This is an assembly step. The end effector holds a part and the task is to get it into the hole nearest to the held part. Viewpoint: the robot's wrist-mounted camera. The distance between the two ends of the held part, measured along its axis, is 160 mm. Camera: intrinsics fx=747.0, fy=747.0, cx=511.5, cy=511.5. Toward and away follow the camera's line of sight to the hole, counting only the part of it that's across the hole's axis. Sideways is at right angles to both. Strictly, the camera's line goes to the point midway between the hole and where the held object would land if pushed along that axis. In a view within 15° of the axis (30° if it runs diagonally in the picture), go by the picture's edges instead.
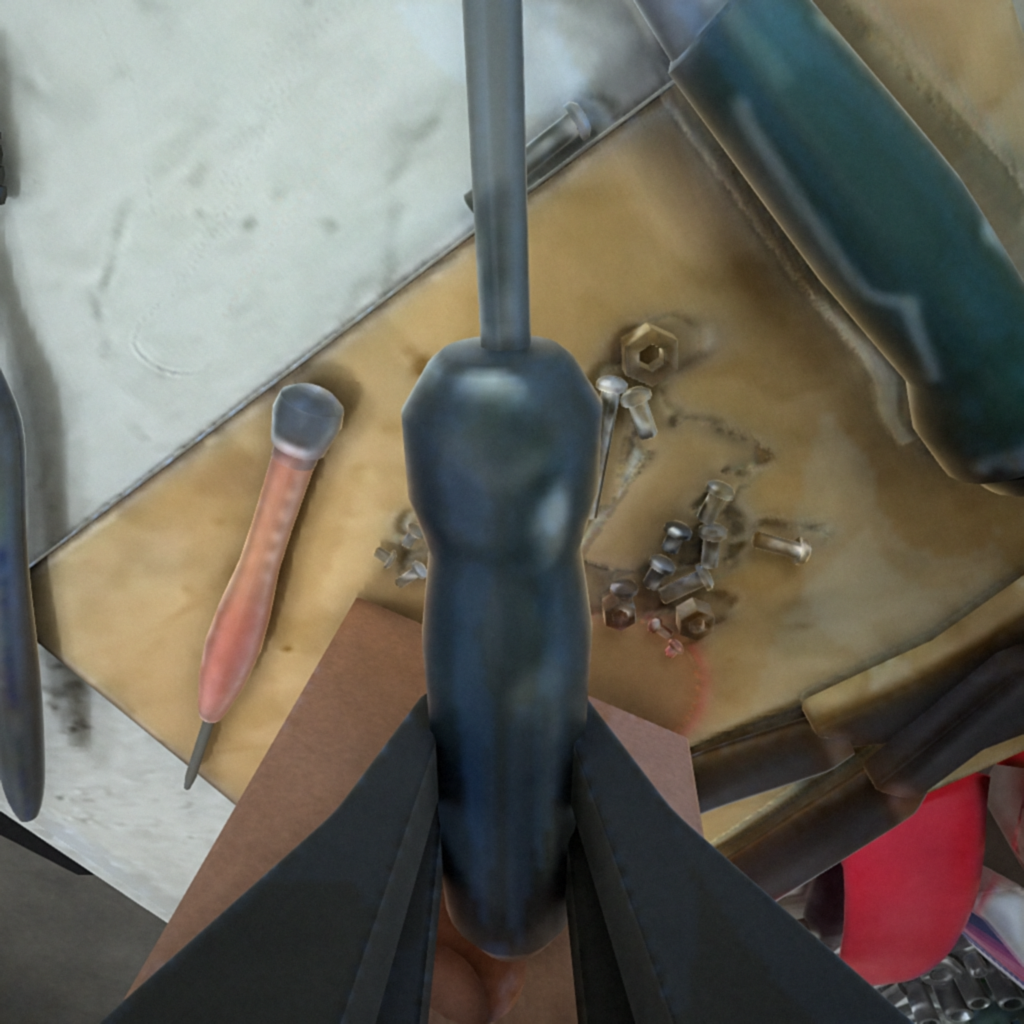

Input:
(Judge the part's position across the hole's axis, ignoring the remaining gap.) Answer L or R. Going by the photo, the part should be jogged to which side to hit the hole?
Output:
L
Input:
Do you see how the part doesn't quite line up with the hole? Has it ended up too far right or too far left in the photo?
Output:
It's ended up too far right.
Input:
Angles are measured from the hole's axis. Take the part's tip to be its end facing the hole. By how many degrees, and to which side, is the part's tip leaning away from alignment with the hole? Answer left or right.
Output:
22 degrees, right
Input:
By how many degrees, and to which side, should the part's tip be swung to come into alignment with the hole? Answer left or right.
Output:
22 degrees, left
